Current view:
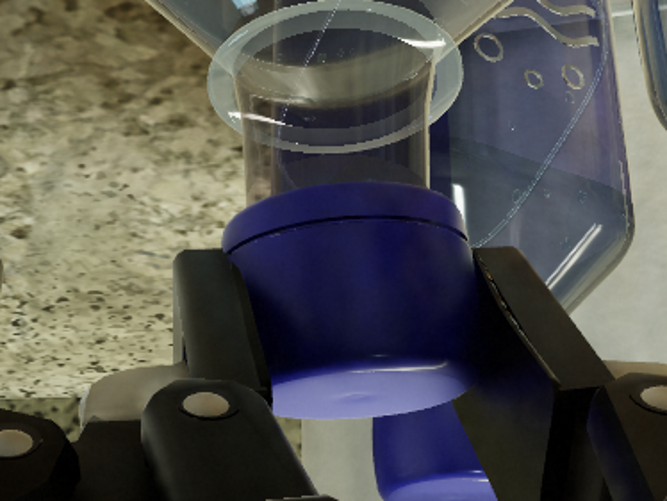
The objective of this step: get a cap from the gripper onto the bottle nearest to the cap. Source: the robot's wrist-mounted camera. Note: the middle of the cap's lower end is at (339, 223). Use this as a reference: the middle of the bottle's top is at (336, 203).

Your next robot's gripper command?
Swing the cap's tail end 3° left and 10° to the near side, pivoting on its leading end. Move the cap 3 mm to the far side. Then push it straight on.

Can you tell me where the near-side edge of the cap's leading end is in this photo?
(339, 179)

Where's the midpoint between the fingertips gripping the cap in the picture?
(339, 317)

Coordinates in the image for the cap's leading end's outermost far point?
(339, 260)

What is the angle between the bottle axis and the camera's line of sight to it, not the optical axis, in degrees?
59

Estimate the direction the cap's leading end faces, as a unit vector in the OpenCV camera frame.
[-0.02, -0.95, 0.31]

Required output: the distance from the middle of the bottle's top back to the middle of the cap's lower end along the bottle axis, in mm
4

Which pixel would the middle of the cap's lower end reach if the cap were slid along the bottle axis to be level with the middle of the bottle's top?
(338, 192)

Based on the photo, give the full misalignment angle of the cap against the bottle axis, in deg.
10

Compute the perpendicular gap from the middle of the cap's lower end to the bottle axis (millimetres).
3
